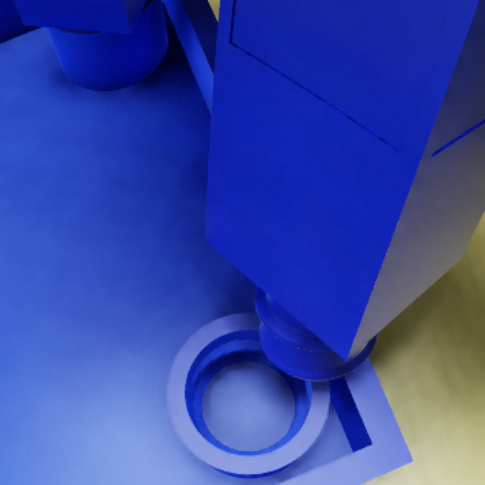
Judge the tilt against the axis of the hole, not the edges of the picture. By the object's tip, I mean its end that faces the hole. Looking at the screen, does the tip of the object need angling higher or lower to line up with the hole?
Higher

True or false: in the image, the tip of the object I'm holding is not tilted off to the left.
False

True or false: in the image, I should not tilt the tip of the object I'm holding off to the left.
True

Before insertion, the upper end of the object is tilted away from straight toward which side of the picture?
Right

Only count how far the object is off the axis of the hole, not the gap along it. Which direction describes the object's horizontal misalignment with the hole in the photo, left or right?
Right

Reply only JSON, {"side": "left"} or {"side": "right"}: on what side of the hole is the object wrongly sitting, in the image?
{"side": "right"}

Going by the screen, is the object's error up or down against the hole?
The error is up on the screen.

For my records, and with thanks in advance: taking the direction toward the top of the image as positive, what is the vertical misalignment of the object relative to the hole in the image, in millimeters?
+9.8 mm
